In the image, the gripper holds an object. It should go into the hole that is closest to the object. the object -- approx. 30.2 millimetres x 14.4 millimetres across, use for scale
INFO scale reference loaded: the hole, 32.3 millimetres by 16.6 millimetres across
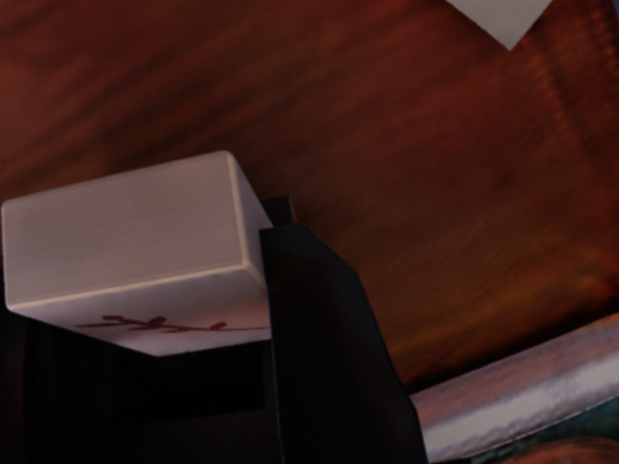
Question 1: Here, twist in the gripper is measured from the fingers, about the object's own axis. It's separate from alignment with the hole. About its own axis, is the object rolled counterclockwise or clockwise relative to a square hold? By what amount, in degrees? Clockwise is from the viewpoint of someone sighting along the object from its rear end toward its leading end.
1° counterclockwise
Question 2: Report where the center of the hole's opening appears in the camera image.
[184, 379]
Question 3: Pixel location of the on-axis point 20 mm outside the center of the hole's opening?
[150, 345]
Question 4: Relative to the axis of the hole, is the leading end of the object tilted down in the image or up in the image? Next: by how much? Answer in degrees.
14° up
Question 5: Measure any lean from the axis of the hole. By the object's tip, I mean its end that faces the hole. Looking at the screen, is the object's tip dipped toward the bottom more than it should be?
No
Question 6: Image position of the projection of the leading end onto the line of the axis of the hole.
[173, 368]
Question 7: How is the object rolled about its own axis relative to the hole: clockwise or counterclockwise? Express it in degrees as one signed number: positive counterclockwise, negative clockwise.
1
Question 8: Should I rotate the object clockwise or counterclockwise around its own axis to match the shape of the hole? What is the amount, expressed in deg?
1° clockwise
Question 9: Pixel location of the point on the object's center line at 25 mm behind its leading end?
[191, 287]
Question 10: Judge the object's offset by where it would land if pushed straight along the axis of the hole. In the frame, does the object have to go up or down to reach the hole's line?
It has to go down in the frame.
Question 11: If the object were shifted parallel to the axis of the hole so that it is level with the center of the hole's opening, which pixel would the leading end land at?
[232, 322]
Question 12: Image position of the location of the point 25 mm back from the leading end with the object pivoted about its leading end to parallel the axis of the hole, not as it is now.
[185, 252]
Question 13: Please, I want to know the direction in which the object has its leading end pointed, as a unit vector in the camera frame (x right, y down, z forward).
[0.30, 0.27, 0.91]
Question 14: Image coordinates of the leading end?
[224, 310]
